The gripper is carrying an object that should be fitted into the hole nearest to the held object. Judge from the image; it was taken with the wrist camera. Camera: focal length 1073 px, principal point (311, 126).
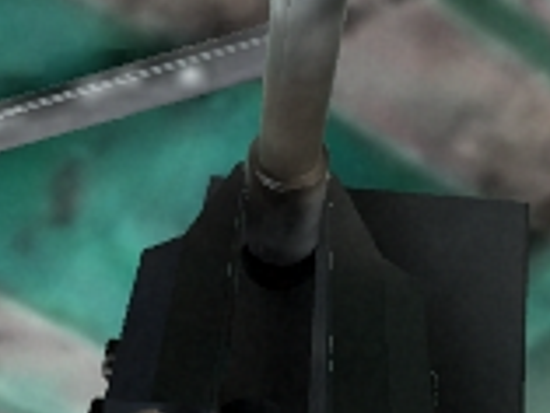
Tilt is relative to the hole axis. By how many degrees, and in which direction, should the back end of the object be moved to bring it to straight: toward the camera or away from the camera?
2°, away from the camera
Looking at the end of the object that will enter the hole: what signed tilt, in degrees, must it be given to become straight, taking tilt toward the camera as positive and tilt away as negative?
2°
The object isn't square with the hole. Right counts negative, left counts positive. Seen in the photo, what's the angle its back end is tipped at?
-7°
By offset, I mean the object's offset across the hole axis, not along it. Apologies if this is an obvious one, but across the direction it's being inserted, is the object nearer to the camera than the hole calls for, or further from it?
further
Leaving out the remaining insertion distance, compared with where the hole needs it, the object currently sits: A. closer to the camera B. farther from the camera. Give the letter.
B
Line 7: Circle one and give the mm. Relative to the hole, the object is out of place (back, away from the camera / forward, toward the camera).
Back, away from the camera, 2 mm
